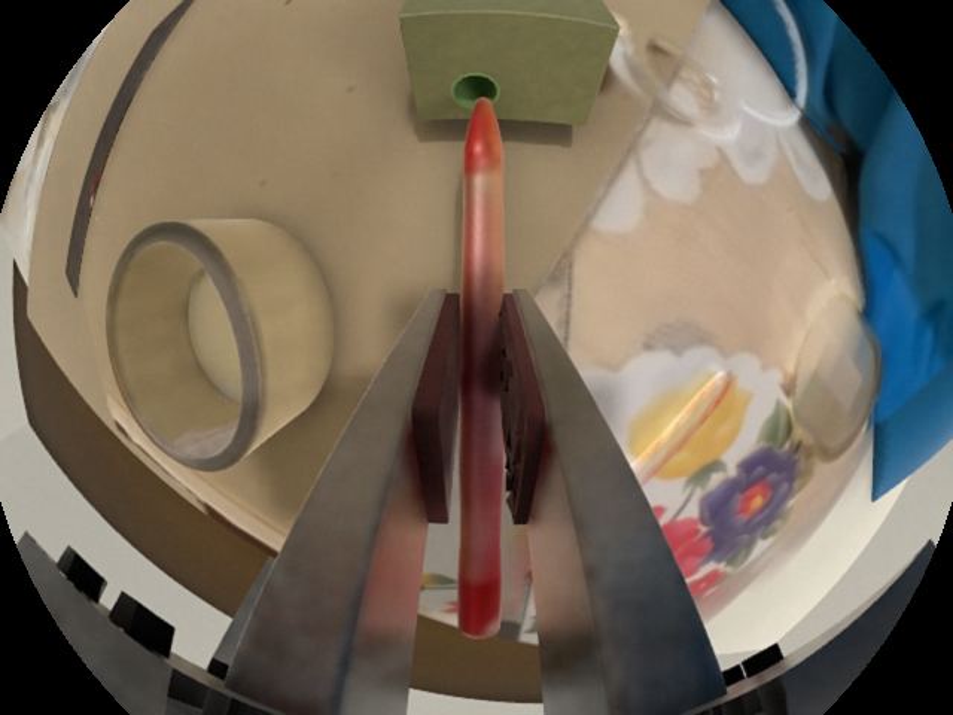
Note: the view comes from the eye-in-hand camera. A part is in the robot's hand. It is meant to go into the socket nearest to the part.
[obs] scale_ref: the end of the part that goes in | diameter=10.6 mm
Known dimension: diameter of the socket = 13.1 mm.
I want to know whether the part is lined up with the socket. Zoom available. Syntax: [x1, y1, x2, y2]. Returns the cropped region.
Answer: [360, 20, 580, 240]
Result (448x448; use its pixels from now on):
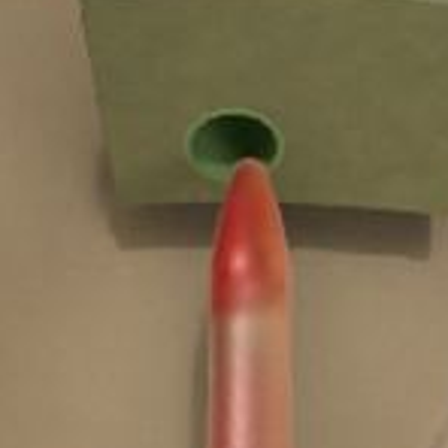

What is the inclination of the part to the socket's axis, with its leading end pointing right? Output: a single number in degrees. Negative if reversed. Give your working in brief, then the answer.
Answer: Leading end at [250, 168]
30 mm back along its center line: [250, 337]
If it were straight, that would be at [250, 318]
The difference has a component of 0.5 px right
At about 8.28 px/mm, that's 0.5 / 8.28 = 0.1 mm
Its tail end leans asin(0.1 / 30) = 0° that way
Final answer: 0

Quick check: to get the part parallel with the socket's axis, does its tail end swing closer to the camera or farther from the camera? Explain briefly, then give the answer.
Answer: If it were straight, the part would be seen about 38° from end-on
It's seen about 46° from end-on
Its tail end leans 46 - 38 = 8° farther from the camera, so its leading end points closer to the camera
Final answer: closer

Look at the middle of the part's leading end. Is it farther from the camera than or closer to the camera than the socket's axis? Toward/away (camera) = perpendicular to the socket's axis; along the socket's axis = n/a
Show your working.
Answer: Leading end at [250, 168], socket at [233, 147]
Gap along the axis ≈ 8.0 mm
Pushed straight in, it lands at [249, 138]
Its miss has a component of 8.7 px closer to the camera
Scale that way ≈ 4.92 px/mm
Offset = 8.7 / 4.92 = 1.8 mm
Final answer: closer
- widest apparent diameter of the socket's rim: 88 px
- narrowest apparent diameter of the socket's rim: 64 px
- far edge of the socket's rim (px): [233, 178]
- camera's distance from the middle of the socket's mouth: 11.5 cm
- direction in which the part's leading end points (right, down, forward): [0.01, -1.00, 0.02]
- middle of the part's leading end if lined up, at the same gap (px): [233, 177]
